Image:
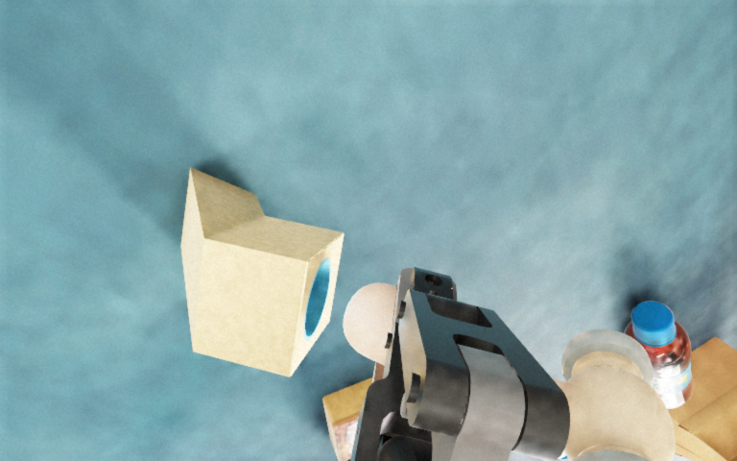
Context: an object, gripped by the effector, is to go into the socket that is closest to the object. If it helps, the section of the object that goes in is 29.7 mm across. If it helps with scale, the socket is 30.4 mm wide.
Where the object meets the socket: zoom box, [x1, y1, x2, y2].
[270, 230, 400, 360]
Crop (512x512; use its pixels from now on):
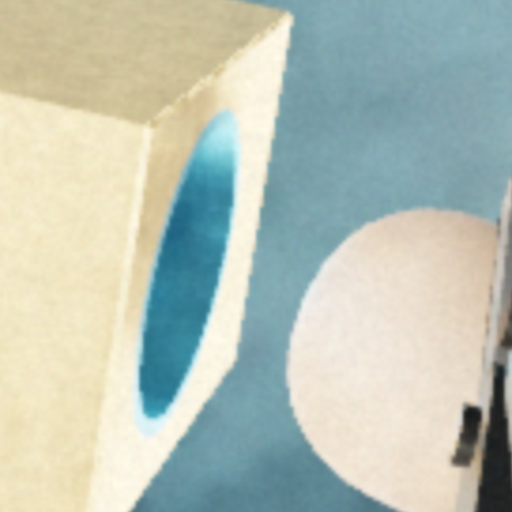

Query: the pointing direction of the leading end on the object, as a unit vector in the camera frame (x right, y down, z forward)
[-0.91, -0.36, 0.22]

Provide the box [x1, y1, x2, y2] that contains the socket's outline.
[139, 127, 235, 420]

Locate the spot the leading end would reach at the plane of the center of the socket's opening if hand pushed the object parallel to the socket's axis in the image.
[194, 275]

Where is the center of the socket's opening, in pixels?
[190, 271]

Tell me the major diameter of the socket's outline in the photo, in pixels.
301 px

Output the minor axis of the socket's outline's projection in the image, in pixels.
64 px

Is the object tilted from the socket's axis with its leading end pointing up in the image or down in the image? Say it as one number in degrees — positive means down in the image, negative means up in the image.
-10

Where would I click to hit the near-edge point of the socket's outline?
[156, 263]

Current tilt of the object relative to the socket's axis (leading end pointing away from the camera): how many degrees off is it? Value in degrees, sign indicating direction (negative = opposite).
3

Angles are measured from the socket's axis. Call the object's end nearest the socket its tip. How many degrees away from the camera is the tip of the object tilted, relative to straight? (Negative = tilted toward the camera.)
3°

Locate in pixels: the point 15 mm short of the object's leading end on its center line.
[441, 361]

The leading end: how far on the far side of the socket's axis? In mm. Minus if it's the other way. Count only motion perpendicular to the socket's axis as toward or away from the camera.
2.4

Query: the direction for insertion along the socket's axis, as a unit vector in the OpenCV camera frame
[-0.97, -0.20, 0.14]

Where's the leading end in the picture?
[308, 301]
